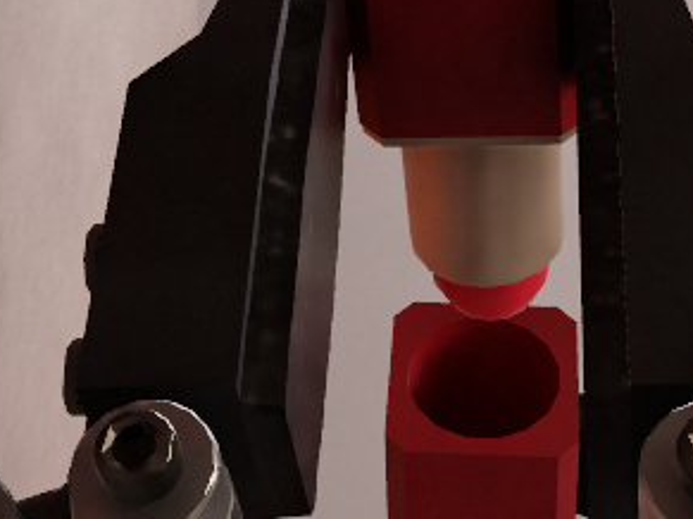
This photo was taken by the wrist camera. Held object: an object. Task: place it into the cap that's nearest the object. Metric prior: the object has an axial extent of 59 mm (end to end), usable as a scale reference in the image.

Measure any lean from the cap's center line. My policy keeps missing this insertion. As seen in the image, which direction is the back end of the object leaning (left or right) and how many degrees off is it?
Left, 4 degrees

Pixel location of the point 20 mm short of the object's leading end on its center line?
(481, 150)

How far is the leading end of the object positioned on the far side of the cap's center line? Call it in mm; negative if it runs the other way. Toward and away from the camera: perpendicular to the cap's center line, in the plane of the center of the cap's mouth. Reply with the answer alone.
-4

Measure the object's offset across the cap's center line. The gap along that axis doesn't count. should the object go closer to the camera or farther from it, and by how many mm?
farther from the camera, 4 mm

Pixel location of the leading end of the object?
(492, 298)

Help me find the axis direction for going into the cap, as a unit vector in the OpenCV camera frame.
[0.02, 0.83, 0.56]

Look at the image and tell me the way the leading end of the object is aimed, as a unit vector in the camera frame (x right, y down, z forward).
[0.08, 0.84, 0.53]

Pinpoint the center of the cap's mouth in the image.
(483, 376)

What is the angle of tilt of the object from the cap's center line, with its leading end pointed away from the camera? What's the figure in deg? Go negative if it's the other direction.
-2

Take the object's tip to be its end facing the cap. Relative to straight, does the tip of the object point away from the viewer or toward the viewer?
toward

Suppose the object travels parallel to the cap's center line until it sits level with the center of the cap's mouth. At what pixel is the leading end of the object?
(491, 408)

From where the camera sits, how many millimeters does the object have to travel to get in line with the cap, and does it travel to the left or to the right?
1 mm, to the left

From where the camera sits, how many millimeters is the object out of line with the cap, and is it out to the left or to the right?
1 mm, to the right
